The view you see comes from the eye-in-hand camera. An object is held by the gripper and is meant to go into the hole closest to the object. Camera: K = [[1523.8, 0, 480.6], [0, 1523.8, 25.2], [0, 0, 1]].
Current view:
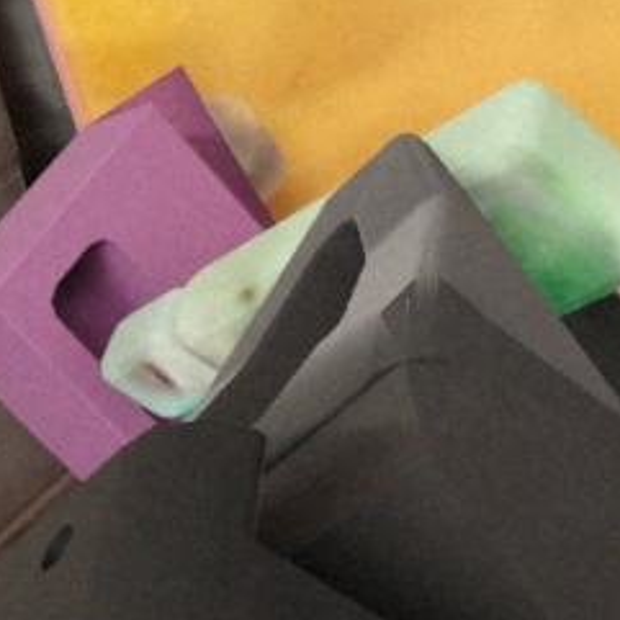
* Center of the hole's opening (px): [140, 337]
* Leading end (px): [171, 394]
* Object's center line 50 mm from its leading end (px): [402, 272]
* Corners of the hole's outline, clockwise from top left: [102, 227], [231, 367], [178, 446], [41, 303]
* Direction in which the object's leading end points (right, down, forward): [-0.69, 0.44, 0.58]
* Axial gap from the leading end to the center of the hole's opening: 7 mm
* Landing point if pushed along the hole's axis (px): [144, 398]
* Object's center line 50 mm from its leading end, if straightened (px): [413, 353]
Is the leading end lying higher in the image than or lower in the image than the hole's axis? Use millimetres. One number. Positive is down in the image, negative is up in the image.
9
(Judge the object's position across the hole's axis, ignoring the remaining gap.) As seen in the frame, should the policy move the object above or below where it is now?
Above
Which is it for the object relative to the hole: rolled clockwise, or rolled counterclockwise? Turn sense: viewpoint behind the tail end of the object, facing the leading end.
Counterclockwise
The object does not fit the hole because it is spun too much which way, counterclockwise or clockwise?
counterclockwise
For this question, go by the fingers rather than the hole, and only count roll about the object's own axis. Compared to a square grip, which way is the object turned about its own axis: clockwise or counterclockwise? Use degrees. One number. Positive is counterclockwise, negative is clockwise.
0
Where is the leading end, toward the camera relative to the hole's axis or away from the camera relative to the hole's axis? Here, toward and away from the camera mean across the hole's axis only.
Toward
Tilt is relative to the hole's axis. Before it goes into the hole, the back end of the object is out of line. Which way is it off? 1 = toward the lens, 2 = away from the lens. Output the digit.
2
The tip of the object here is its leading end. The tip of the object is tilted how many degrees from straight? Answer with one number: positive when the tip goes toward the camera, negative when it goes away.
+2°
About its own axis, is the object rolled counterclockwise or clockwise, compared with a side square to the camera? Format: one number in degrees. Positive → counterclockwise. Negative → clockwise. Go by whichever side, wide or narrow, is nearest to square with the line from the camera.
35
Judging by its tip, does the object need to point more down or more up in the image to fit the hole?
up
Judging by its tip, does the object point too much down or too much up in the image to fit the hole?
down
